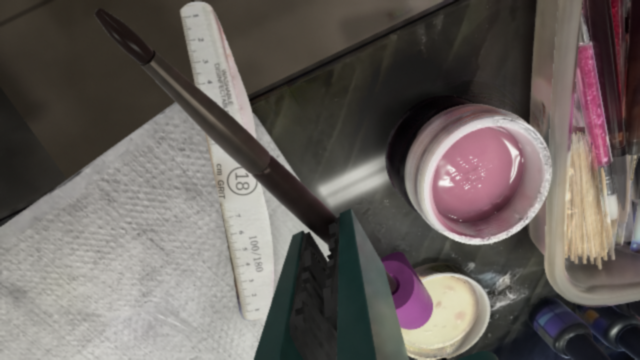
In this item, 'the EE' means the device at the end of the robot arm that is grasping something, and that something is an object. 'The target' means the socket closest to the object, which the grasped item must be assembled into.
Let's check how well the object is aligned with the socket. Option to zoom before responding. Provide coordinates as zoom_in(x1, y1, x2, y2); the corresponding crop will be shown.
zoom_in(320, 250, 420, 350)
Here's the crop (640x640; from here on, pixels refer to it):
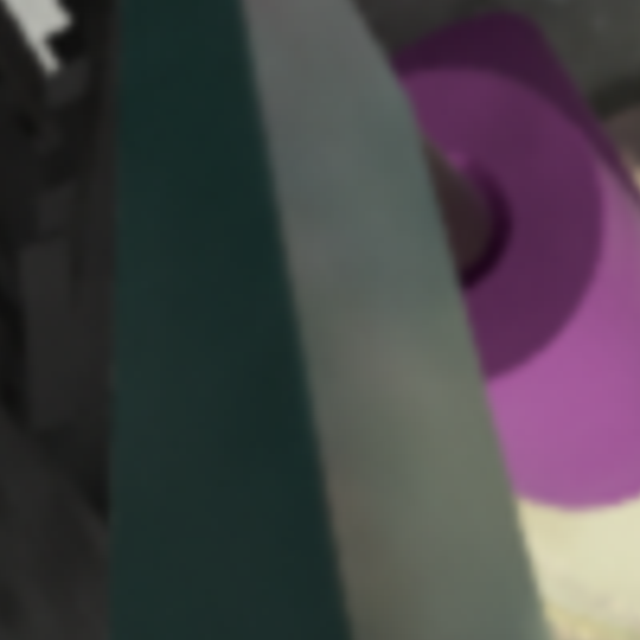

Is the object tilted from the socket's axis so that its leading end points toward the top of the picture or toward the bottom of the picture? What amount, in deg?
Unclear from this view: probably between 10° up and 23° down. I'd look again from closer, or from another side.

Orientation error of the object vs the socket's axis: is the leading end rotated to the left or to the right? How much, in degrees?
Can't tell exactly from this view: somewhere between 16° left and 17° right. A closer look or another angle would help.

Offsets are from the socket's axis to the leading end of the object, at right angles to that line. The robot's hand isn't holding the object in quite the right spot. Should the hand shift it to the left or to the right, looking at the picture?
It should shift it to the left.

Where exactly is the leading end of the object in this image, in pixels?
[454, 234]

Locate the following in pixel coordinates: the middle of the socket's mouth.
[441, 224]

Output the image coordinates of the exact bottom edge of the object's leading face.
[458, 278]

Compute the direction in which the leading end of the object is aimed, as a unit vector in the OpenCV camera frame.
[0.43, 0.48, 0.77]

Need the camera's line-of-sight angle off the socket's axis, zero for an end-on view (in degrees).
24°

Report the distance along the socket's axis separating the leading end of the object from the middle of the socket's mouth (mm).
1.5 mm

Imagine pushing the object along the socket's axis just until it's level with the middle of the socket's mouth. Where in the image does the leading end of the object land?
[460, 241]

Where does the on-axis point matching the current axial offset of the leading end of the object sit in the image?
[434, 218]
